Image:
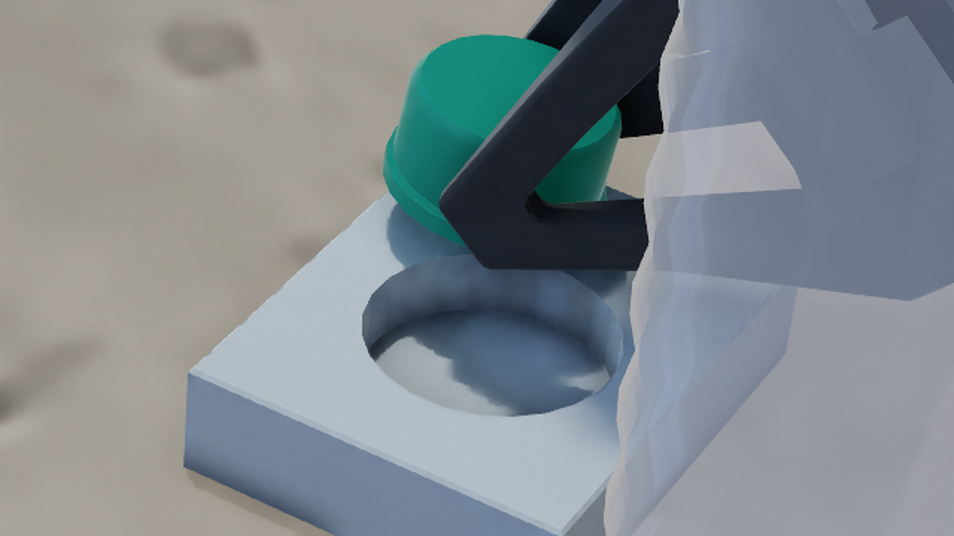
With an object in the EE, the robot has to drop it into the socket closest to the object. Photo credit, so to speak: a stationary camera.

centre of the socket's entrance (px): (492, 332)
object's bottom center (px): (493, 186)
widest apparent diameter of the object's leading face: 226 px
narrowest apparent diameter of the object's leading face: 128 px
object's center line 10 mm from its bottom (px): (506, 136)
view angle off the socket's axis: 52°
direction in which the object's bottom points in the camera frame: [-0.22, 0.78, 0.59]
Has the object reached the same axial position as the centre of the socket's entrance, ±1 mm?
no
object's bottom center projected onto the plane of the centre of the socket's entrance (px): (488, 227)
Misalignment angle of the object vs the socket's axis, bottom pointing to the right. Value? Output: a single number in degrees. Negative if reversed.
-8
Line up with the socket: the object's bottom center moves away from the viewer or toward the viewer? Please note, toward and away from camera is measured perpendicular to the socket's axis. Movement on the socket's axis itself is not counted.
toward
